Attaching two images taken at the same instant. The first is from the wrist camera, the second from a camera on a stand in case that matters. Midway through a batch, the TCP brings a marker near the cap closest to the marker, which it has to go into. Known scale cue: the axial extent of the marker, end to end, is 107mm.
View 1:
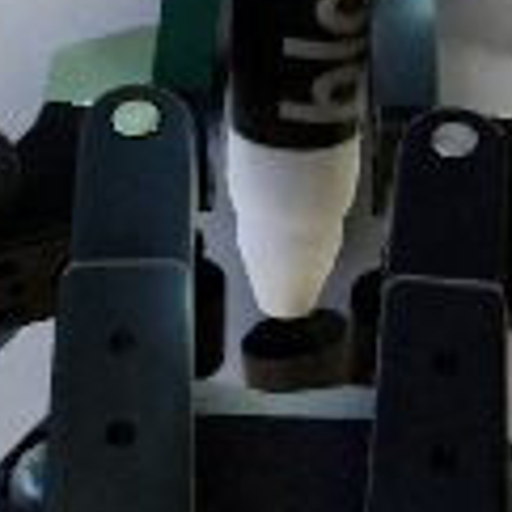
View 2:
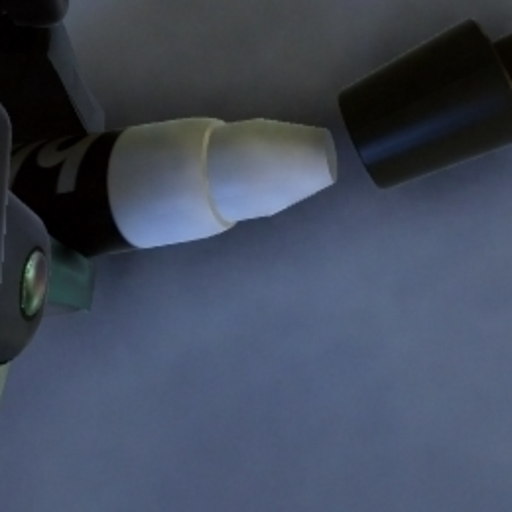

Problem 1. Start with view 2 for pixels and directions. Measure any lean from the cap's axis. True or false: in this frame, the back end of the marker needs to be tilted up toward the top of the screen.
False

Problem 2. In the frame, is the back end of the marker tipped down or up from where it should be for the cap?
up
